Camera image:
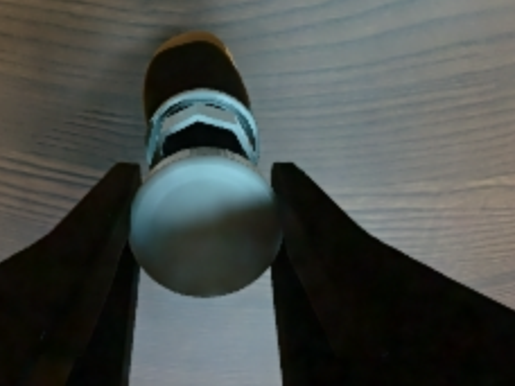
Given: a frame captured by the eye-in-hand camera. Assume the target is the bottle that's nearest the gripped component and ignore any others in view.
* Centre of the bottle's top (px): [202, 164]
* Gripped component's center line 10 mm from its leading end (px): [205, 223]
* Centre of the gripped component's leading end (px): [204, 212]
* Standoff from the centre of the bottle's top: 8.1 mm
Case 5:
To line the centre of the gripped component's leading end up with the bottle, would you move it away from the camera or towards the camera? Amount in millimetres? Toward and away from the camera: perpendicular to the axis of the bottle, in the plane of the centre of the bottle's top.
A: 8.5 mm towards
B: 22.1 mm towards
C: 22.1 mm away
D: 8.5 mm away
A
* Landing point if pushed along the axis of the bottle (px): [204, 197]
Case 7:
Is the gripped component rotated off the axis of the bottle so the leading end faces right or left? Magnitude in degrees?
0°
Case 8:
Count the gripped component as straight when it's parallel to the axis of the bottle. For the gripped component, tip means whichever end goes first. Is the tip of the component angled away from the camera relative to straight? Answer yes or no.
yes
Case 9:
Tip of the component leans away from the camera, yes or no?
Yes
